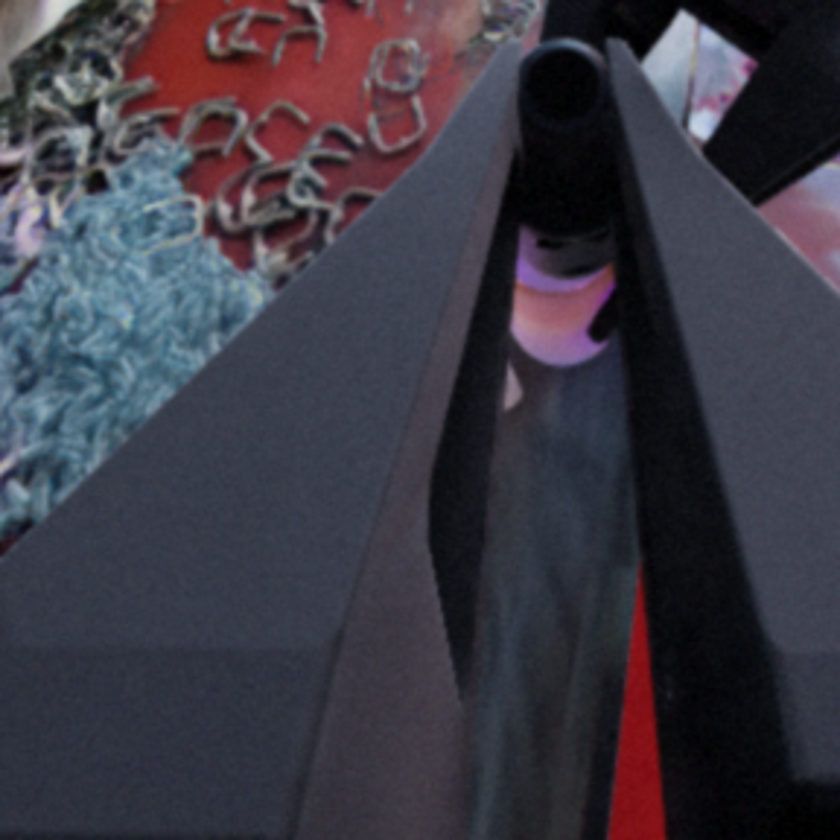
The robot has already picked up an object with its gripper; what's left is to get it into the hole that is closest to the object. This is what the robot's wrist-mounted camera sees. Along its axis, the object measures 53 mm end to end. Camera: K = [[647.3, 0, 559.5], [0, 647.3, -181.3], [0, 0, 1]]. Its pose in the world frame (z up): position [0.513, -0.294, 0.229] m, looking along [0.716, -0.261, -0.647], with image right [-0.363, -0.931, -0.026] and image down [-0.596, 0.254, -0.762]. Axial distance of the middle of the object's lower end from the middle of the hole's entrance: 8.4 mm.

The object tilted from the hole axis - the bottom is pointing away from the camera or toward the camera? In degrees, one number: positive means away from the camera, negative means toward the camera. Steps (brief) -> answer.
Bottom at (567, 198)
50 mm back along its center line: (562, 91)
If it were straight, that would be at (561, 70)
The difference has a component of 21.0 px toward the camera
At about 6.48 px/mm, that's 21.0 / 6.48 = 3.2 mm
Its top leans asin(3.2 / 50) = 4° that way, so its bottom points away from the camera
So: 4
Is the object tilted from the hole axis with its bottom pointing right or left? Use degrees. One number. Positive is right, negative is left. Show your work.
Bottom at (567, 198)
50 mm back along its center line: (562, 91)
If it were straight, that would be at (561, 70)
The difference has a component of 0.1 px left
At about 6.78 px/mm, that's 0.1 / 6.78 = 0.0 mm
Its top leans asin(0.0 / 50) = 0° that way
So: 0
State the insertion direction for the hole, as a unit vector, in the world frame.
[0.00, 0.00, -1.00]
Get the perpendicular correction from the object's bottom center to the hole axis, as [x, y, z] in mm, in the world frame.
[1.5, 2.2, 0.0]
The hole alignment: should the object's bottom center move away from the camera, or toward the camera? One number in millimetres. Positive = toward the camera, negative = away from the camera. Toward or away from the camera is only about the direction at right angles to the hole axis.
-0.8
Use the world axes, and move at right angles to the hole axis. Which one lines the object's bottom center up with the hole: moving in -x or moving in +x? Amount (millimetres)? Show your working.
Move right ≈ -2.5 mm, along [-0.30, -0.95, 0.00]
Move away from the camera ≈ 0.8 mm, along [0.95, -0.30, 0.00]
x: -2.5 × -0.3 + 0.8 × 0.95 = 1.5 mm
So: +x, 1.5 mm
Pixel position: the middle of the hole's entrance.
(556, 210)
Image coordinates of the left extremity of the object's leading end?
(498, 204)
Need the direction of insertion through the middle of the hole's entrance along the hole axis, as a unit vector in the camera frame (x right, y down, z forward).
[0.03, 0.76, 0.65]
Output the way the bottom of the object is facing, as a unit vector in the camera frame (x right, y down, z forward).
[0.02, 0.72, 0.70]
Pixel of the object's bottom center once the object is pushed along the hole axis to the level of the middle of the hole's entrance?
(568, 213)
